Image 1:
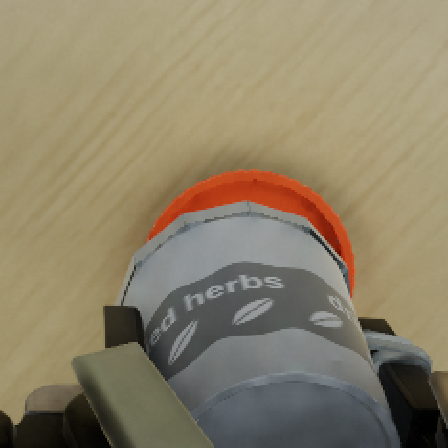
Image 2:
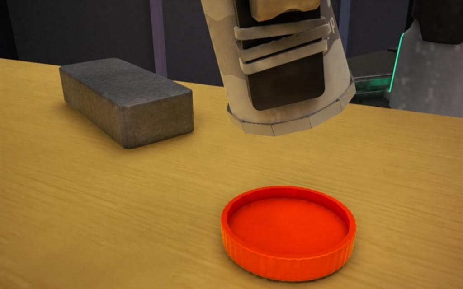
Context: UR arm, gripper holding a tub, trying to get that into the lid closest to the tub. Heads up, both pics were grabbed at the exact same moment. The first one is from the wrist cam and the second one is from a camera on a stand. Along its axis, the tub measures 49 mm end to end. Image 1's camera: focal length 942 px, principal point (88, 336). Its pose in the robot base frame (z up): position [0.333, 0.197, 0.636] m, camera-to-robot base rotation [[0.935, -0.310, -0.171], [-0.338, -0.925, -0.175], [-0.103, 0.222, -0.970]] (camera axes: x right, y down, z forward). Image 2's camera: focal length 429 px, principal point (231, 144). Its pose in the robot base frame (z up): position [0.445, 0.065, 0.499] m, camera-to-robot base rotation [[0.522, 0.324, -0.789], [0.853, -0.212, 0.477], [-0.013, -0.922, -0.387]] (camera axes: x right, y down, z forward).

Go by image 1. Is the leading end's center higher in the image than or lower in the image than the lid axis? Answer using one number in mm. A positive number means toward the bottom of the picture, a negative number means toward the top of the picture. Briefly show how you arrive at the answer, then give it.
Leading end at (231, 309), lid at (246, 278)
Gap along the axis ≈ 45.7 mm
Pushed straight in, it lands at (223, 272)
Its miss has a component of 5.4 px toward the top of the picture
Scale that way ≈ 4.12 px/mm
Offset = 5.4 / 4.12 = 1.3 mm
Final answer: -1.3
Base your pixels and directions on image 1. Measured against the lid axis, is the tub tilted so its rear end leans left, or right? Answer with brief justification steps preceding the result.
Leading end at (231, 309)
30 mm back along its center line: (257, 399)
If it were straight, that would be at (239, 345)
The difference has a component of 21.4 px right
At about 6.11 px/mm, that's 21.4 / 6.11 = 3.5 mm
Its rear end leans asin(3.5 / 30) = 7° that way, so its leading end points left
Final answer: Right
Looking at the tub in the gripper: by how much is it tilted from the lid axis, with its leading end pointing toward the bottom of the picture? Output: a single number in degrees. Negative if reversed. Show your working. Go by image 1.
Leading end at (231, 309)
30 mm back along its center line: (257, 399)
If it were straight, that would be at (239, 345)
The difference has a component of 56.4 px toward the bottom of the picture
At about 5.87 px/mm, that's 56.4 / 5.87 = 9.6 mm
Its rear end leans asin(9.6 / 30) = 19° that way, so its leading end points toward the top of the picture
Final answer: -19
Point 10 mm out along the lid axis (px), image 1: (248, 285)
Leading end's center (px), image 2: (290, 99)
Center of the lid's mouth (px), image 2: (287, 217)
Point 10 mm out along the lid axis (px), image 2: (288, 194)
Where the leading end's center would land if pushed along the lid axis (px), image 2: (286, 209)
